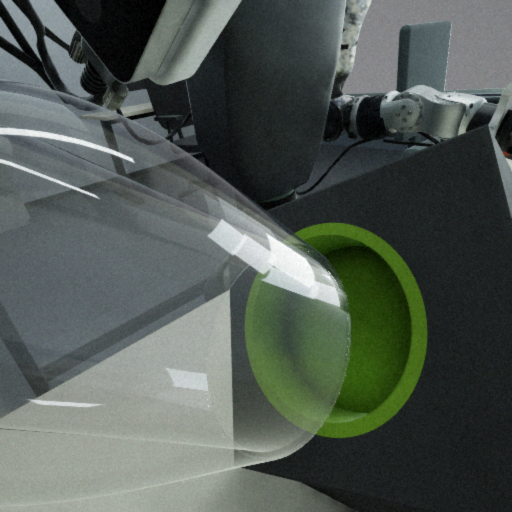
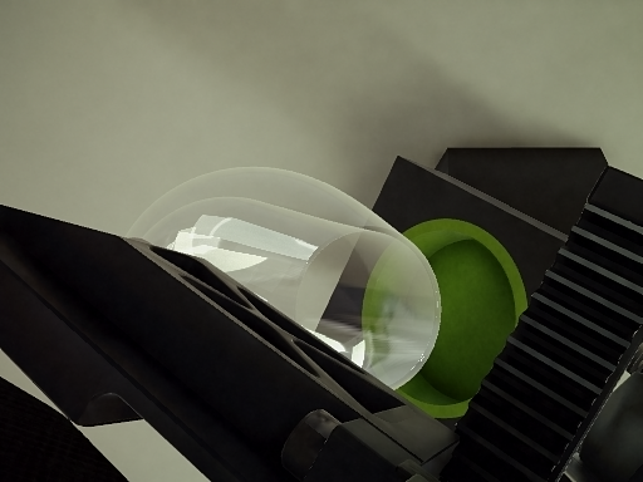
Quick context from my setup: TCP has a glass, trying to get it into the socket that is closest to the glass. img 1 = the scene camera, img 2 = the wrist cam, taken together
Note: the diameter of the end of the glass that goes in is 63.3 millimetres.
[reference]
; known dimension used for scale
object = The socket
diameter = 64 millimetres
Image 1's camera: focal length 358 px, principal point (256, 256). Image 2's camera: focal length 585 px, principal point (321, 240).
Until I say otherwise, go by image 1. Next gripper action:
Tilt the glass's back end 11° toward the bottom of the picture and 7° nearer to the camera, pivoting on its leading end. Move the glass 5.7 mm toward the top of the picture and 4.0 mm further from the camera. Then push it straight in.
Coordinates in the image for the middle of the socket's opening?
(318, 323)
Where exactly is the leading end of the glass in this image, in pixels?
(264, 341)
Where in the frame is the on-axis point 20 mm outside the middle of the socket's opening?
(282, 321)
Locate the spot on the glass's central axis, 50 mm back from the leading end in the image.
(76, 292)
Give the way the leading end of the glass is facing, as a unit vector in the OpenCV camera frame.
[0.75, 0.33, 0.57]
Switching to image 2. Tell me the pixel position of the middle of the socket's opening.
(435, 315)
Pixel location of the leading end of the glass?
(361, 309)
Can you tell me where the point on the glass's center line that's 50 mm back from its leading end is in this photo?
(270, 299)
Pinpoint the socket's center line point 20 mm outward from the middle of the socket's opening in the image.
(401, 312)
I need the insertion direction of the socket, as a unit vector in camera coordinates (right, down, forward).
[0.72, 0.15, 0.68]
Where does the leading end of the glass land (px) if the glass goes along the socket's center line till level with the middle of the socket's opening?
(419, 315)
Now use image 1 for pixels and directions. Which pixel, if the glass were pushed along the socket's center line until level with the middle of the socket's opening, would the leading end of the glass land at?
(328, 340)
